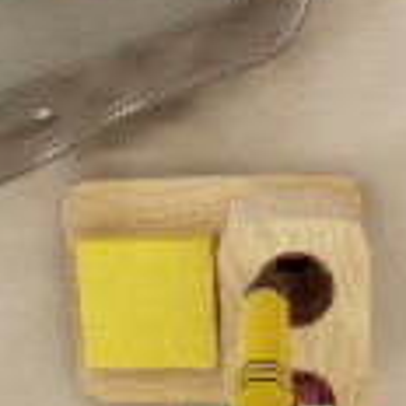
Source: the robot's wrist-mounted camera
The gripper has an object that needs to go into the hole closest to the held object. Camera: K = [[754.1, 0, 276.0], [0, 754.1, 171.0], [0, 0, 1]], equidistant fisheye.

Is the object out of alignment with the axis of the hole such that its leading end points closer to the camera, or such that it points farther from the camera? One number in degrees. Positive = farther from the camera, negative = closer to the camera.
-9.0
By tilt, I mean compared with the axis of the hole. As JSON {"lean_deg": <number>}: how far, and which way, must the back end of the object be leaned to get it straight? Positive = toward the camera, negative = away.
{"lean_deg": 9.0}
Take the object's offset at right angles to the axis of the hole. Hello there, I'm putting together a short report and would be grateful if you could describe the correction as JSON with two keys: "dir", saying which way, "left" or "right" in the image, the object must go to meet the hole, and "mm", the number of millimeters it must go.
{"dir": "right", "mm": 9.1}
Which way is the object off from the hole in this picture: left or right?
left
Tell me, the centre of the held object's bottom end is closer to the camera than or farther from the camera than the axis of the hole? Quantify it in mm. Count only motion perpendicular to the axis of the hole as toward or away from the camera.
Closer, 0.4 mm
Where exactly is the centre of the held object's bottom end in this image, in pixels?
(264, 297)
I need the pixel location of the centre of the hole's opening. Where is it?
(295, 290)
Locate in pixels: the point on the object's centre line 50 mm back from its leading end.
(263, 389)
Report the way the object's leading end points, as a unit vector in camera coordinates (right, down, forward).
[-0.01, -0.27, 0.96]
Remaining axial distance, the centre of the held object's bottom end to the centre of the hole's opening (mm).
Unclear from this far: probably 0 to 17 mm. A closer look would settle it.
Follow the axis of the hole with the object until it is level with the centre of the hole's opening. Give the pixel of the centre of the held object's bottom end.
(265, 290)
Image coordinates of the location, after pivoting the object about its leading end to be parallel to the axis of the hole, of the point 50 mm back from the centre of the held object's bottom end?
(262, 359)
